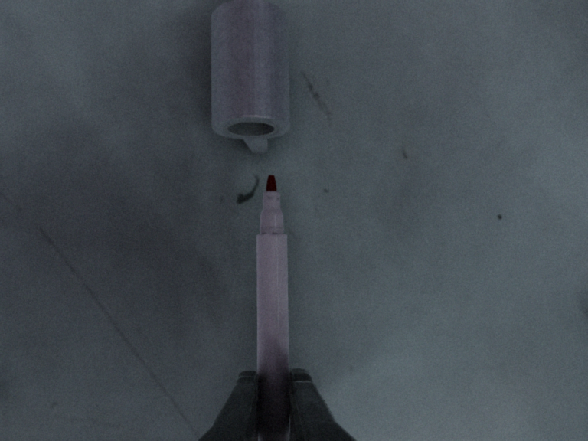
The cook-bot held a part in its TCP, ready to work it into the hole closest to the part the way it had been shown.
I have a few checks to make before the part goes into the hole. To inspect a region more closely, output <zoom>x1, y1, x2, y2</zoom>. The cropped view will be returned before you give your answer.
<zoom>160, 100, 380, 320</zoom>
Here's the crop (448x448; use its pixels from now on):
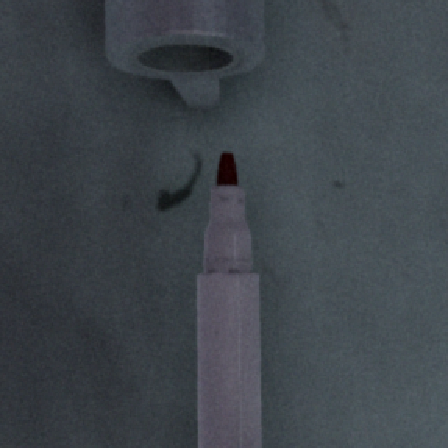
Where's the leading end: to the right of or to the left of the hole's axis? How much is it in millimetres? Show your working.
Leading end at (226, 152), hole at (185, 59)
Gap along the axis ≈ 15.1 mm
Pushed straight in, it lands at (225, 54)
Its miss has a component of 39.3 px to the right
Scale that way ≈ 6.59 px/mm
Offset = 39.3 / 6.59 = 6.0 mm
So: right, 6.0 mm
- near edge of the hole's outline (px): (184, 44)
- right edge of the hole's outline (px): (233, 58)
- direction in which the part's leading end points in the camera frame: [-0.01, -1.00, 0.10]
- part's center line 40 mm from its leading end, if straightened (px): (231, 423)
